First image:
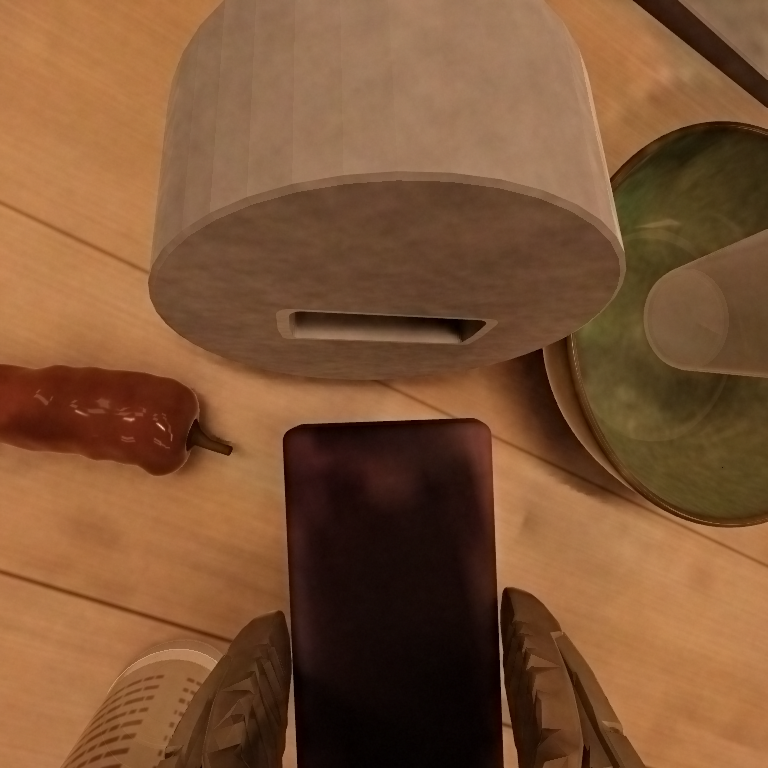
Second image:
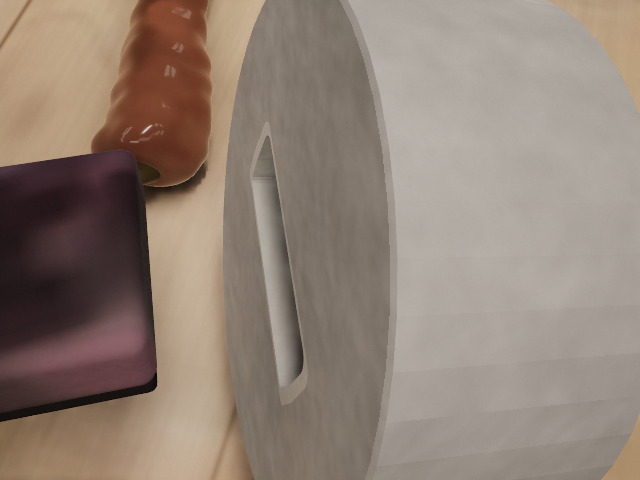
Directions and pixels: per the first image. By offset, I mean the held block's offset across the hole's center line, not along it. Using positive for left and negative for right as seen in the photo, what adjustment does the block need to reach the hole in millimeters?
-1.7 mm
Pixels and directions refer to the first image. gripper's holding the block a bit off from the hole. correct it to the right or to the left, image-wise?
to the right
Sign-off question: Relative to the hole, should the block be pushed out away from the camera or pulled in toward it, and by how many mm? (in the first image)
In toward the camera, 1.5 mm
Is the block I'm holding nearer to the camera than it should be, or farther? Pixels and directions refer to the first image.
It's farther than it should be.
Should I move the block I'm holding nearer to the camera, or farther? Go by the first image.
I should move it nearer.
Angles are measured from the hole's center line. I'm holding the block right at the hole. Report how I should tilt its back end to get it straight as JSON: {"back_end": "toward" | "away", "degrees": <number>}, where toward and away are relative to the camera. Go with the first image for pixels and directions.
{"back_end": "toward", "degrees": 14}
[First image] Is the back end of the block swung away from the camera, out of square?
Yes
